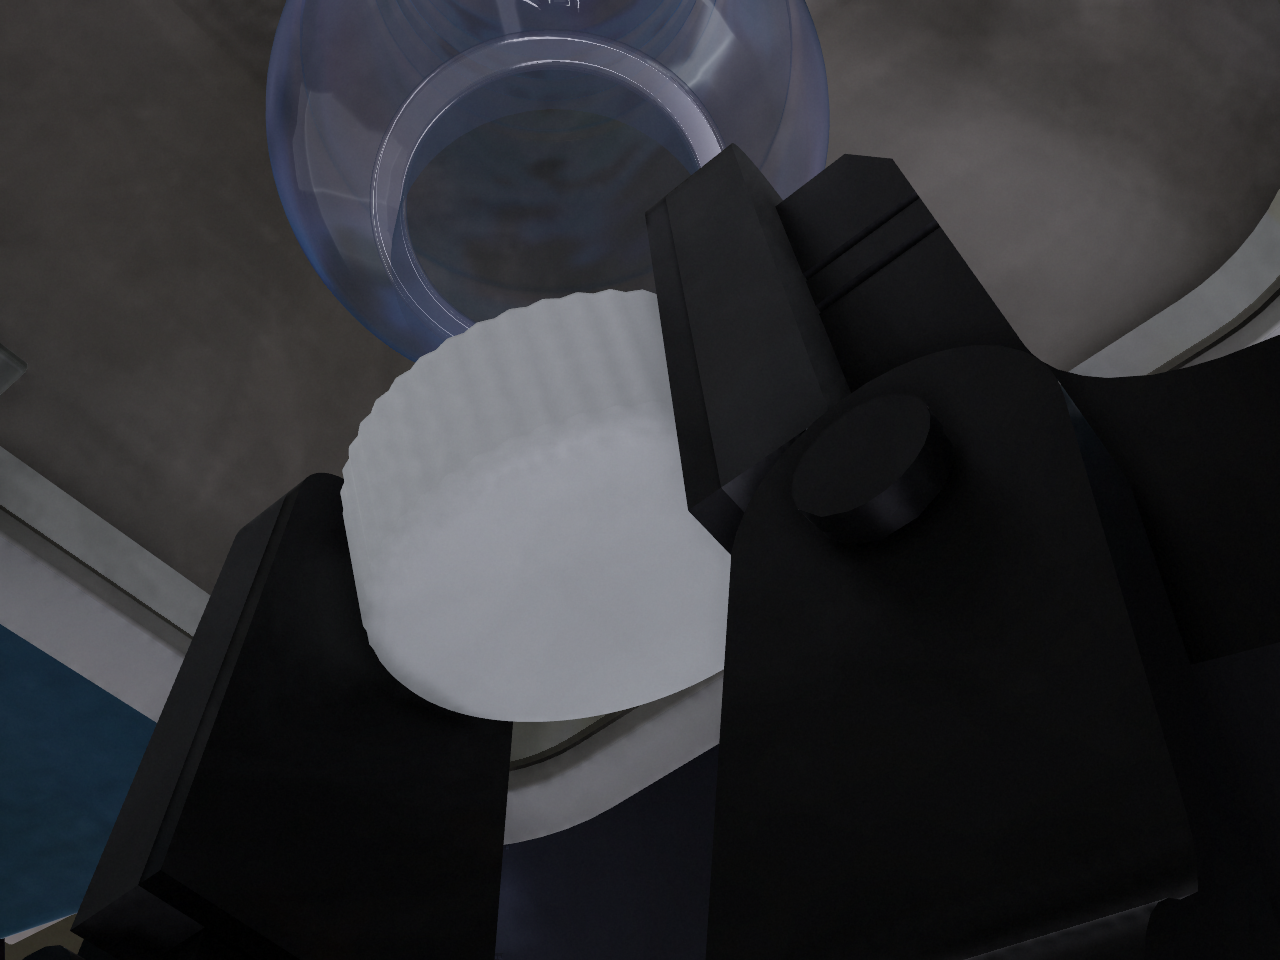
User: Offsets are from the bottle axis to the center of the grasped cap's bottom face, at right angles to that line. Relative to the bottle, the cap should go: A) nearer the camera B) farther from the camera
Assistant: A
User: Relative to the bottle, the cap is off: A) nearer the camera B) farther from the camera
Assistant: B
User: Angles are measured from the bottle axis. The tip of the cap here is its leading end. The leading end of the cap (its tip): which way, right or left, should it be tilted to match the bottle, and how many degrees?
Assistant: Right, 10.9°
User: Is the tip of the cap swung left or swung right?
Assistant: It's swung left.
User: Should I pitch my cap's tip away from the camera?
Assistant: Yes.
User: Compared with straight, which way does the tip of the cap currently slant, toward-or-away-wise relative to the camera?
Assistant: Toward the camera
